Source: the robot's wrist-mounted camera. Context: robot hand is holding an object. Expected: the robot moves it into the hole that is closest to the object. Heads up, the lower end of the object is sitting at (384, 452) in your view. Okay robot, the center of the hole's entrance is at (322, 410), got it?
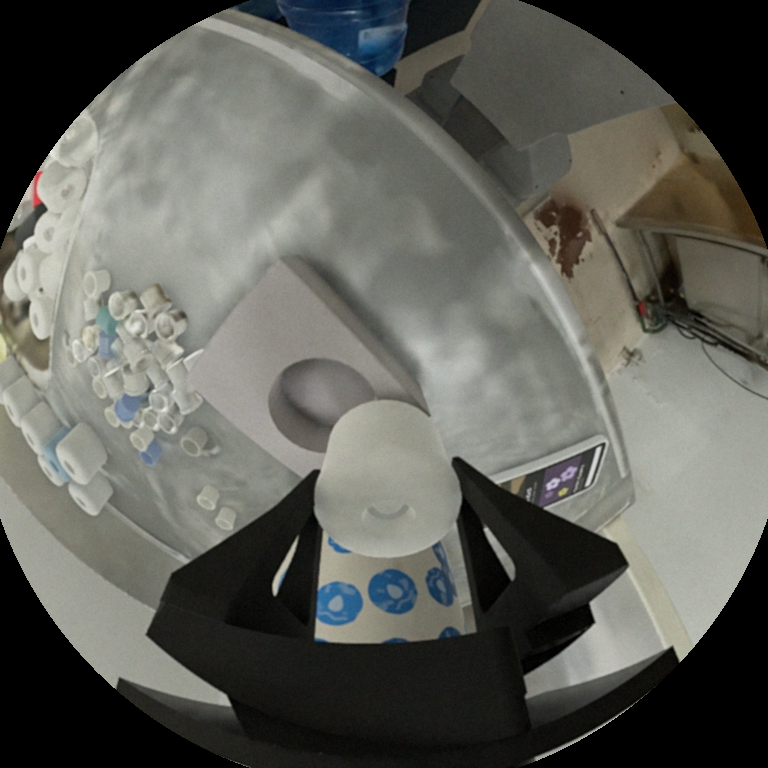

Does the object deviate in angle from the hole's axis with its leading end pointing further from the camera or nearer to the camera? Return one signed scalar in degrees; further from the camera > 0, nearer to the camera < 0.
8

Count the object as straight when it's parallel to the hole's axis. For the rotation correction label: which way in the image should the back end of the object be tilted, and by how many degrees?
Right, 2°

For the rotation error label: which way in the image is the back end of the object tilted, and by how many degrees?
Left, 2°

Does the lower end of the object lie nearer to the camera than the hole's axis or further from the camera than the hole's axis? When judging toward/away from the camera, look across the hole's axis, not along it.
Further

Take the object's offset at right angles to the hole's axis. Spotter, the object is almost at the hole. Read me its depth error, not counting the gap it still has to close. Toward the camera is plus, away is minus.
-12.3 mm
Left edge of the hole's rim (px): (268, 405)
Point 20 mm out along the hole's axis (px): (316, 433)
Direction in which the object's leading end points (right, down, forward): [-0.03, -0.32, 0.95]
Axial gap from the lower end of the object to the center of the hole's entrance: 15.2 mm
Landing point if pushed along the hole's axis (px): (383, 434)
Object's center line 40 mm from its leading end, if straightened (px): (390, 516)
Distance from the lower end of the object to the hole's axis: 35.9 mm
